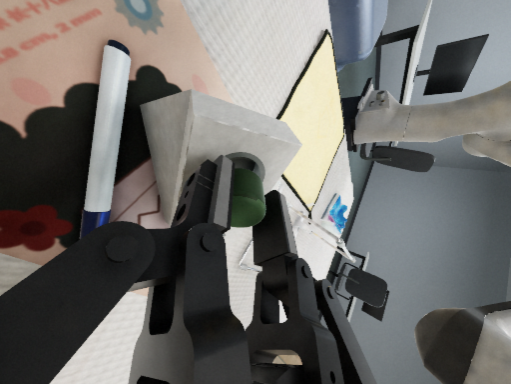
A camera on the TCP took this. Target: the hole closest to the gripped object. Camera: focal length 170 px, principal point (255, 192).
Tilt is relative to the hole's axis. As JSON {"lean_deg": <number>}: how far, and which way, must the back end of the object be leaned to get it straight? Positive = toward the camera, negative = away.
{"lean_deg": -3}
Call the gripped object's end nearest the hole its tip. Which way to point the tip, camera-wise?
Toward the camera.
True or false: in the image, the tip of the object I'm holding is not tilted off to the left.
True
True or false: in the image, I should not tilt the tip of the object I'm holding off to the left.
False
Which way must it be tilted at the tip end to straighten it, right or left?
left
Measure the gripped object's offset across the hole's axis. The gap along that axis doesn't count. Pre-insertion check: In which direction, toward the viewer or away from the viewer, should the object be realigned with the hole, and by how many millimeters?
Toward the viewer, 2 mm
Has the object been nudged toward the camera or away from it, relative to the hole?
Away from it
